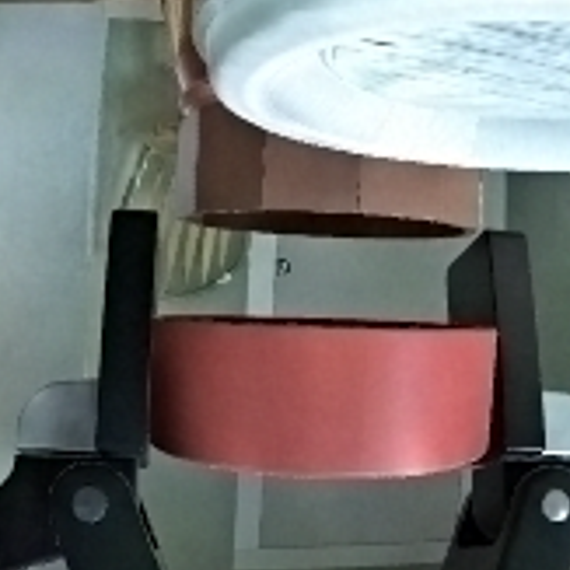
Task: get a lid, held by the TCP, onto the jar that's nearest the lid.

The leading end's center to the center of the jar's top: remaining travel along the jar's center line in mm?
15.5 mm
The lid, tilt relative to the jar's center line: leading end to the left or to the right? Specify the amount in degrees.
Left, 0.9 deg
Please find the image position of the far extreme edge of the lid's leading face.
(320, 318)
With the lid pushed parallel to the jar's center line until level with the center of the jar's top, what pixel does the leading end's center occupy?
(323, 224)
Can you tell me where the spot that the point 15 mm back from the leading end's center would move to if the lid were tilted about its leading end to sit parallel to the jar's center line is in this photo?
(314, 414)
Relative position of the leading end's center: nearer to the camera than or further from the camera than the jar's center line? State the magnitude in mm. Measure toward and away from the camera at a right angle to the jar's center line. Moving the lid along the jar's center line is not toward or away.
Unclear from this view: probably between 9.0 mm nearer and 19.0 mm further. A closer look or another angle would help.
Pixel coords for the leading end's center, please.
(319, 320)
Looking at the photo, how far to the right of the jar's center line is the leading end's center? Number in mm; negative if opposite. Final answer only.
-0.6
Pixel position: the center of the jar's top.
(327, 226)
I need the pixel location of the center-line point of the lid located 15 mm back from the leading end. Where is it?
(316, 414)
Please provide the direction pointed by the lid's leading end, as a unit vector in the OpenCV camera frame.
[0.03, -1.00, -0.05]
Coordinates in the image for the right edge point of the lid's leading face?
(493, 326)
